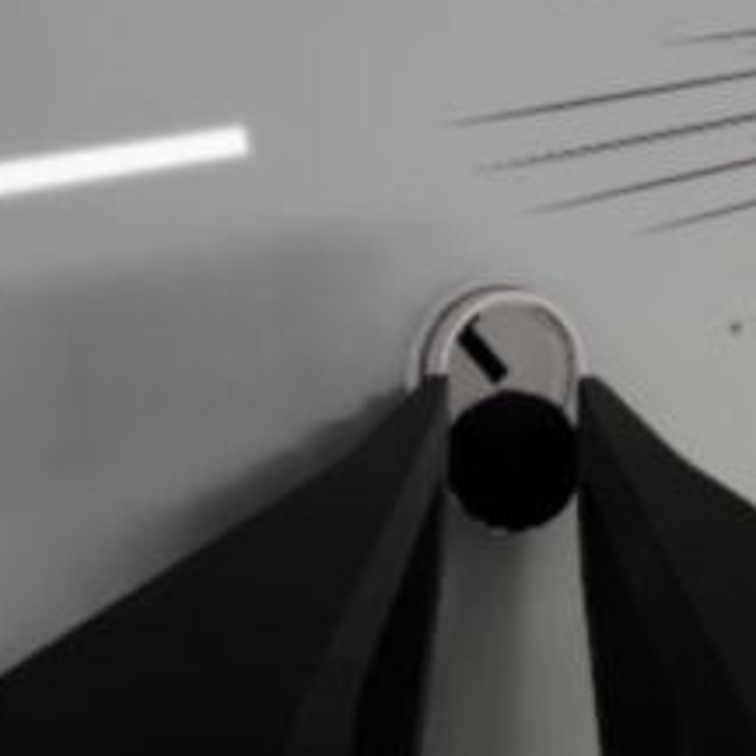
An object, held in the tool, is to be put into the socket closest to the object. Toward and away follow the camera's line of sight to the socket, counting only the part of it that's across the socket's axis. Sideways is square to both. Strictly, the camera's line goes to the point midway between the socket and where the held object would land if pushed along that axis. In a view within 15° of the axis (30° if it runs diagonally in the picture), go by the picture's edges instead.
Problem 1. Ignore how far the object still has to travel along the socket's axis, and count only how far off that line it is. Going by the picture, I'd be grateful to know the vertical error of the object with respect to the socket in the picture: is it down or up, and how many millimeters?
Down, 11.7 mm
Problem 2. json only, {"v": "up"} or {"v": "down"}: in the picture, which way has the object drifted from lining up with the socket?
{"v": "down"}
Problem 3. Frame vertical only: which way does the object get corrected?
Toward the top
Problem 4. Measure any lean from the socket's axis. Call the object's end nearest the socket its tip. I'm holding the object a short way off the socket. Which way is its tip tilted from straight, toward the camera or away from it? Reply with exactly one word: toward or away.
away
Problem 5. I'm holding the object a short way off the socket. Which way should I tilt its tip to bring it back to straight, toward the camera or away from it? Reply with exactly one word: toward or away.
toward
